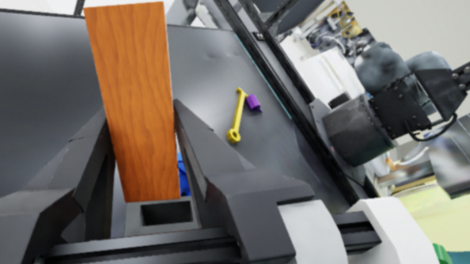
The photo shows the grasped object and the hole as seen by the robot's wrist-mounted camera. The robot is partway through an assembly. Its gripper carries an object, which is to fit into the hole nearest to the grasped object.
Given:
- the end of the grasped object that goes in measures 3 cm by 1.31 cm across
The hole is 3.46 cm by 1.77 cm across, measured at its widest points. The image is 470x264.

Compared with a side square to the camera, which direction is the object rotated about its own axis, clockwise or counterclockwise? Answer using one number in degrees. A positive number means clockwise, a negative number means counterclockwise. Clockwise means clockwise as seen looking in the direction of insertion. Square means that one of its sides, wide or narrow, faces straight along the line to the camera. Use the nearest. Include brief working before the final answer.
Across its leading end, its midline runs from [127, 199] to [180, 195]
Square to the camera, that would run from [126, 201] to [180, 193]
So it's rolled about 9° clockwise
Final answer: +9
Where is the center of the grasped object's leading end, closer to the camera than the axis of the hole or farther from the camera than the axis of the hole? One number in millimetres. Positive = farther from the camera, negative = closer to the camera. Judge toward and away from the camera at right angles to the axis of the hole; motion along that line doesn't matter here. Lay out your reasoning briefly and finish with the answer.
Leading end at [153, 197], hole at [166, 213]
Gap along the axis ≈ 26.1 mm
Pushed straight in, it lands at [158, 223]
Its miss has a component of 9.4 px closer to the camera
Scale that way ≈ 1.24 px/mm
Offset = 9.4 / 1.24 = 7.6 mm
Final answer: -7.6
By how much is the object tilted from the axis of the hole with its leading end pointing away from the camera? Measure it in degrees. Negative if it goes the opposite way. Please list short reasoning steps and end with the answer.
If it were straight, the object would be seen about 42° from end-on
It's seen about 63° from end-on
Its rear end leans 63 - 42 = 21° farther from the camera, so its leading end points closer to the camera
Final answer: -21
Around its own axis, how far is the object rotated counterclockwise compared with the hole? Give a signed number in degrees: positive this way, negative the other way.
-3
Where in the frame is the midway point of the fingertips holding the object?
[145, 117]
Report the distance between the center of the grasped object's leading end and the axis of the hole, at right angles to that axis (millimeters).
9.6 mm
